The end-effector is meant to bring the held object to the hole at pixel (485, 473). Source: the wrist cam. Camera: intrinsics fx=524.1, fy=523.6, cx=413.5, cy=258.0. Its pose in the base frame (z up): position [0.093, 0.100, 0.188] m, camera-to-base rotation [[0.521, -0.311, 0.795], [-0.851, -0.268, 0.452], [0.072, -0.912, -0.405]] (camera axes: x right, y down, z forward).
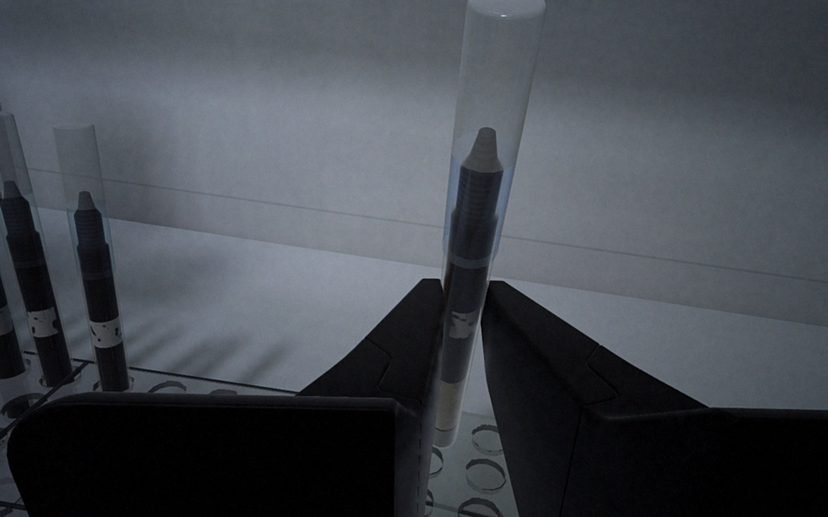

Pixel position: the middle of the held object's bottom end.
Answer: (441, 434)

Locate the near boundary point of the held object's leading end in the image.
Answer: (438, 449)

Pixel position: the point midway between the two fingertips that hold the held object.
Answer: (455, 302)

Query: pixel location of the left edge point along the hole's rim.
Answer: (466, 469)

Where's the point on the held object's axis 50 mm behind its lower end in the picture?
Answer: (454, 349)

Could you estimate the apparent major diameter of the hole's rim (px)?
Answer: 40 px

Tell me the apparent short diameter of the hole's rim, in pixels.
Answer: 29 px

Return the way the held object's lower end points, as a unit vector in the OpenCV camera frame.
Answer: [-0.02, 0.66, 0.75]

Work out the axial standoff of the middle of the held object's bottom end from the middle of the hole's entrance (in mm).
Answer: 5.3 mm

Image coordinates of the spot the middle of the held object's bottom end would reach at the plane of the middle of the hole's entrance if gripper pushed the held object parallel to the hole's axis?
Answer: (439, 447)

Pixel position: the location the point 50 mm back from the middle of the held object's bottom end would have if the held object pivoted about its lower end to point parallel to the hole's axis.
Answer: (458, 291)

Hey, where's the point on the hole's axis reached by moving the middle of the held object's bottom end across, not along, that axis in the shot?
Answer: (488, 460)

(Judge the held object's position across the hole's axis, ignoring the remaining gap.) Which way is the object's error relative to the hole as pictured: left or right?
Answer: Left

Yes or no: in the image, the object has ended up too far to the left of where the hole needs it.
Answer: Yes

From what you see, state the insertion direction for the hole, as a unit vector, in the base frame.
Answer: [0.00, 0.00, -1.00]

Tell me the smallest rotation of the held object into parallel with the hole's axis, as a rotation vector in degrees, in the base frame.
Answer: [-11, 23, 0]

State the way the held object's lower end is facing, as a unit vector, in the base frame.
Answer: [0.38, 0.18, -0.90]

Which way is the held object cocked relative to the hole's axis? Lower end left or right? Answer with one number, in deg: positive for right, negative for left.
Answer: -2

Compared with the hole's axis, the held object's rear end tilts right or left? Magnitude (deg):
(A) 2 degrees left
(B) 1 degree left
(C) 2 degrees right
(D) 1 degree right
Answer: C

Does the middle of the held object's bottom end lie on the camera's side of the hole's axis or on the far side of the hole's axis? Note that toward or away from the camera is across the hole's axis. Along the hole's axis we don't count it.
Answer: far side

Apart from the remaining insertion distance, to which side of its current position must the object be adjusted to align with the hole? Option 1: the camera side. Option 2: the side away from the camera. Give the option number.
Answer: 1

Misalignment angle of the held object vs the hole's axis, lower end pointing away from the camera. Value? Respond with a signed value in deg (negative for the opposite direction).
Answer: +25

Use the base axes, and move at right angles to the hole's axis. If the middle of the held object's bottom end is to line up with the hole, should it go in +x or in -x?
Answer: -x

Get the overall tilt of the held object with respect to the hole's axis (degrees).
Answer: 25 degrees
